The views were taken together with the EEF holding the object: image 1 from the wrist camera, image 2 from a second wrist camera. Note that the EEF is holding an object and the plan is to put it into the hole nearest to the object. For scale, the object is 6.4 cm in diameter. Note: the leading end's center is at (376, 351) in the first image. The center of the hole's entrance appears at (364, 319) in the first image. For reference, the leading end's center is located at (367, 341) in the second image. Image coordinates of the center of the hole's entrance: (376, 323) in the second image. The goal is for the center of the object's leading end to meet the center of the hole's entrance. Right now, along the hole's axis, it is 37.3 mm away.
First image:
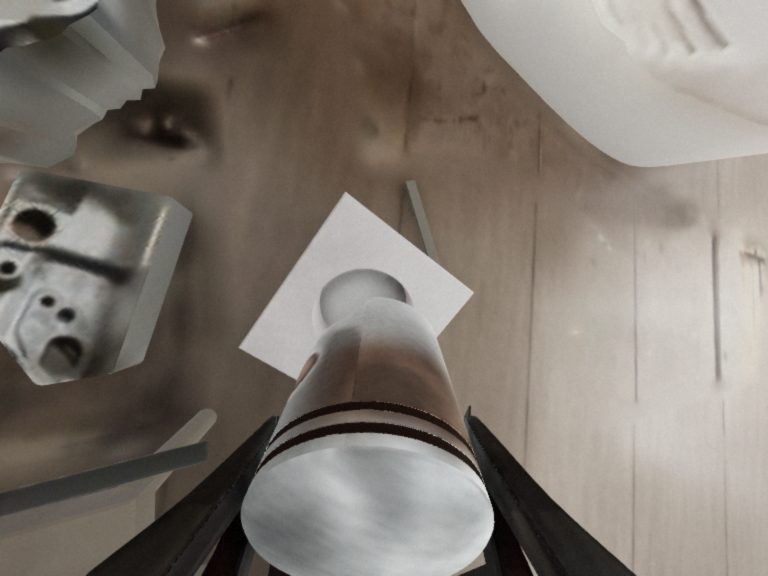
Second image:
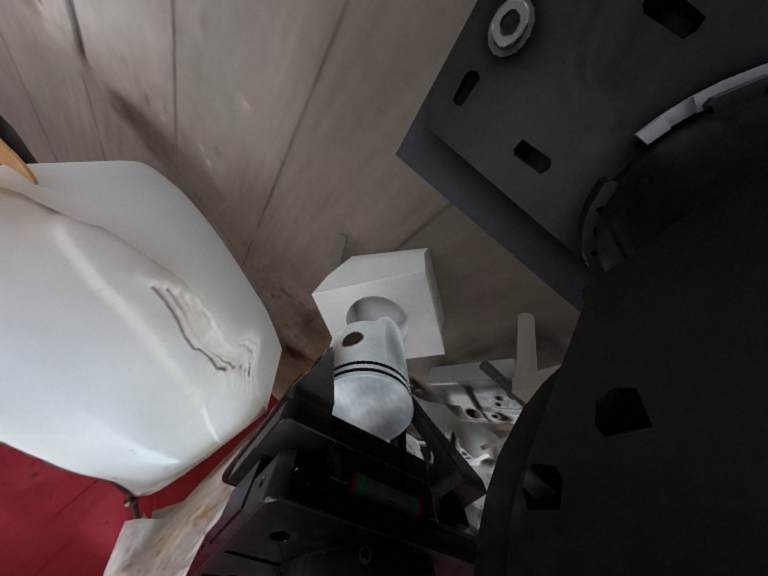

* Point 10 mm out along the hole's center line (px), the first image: (364, 324)
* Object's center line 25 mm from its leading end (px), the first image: (375, 387)
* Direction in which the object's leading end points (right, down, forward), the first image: [0.01, -0.38, 0.92]
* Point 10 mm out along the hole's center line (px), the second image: (375, 329)
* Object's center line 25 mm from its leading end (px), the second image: (366, 359)
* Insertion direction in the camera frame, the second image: [0.13, -0.45, 0.88]
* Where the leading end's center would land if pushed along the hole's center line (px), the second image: (374, 318)
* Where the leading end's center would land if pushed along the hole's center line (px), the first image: (373, 324)
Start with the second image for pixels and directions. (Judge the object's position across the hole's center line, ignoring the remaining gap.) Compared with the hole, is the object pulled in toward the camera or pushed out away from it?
Pulled in
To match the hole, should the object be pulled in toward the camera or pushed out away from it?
Pushed out
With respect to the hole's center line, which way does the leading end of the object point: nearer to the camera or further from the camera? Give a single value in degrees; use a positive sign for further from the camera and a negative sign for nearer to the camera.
5.5
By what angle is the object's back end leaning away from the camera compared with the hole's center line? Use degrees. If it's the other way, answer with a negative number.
-5.5
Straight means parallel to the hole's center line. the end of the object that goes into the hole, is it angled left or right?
left
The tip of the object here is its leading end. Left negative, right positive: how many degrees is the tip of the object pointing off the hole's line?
-8.1°
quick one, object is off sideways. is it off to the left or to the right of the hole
to the left
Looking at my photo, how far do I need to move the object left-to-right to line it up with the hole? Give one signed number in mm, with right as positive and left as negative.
+4 mm
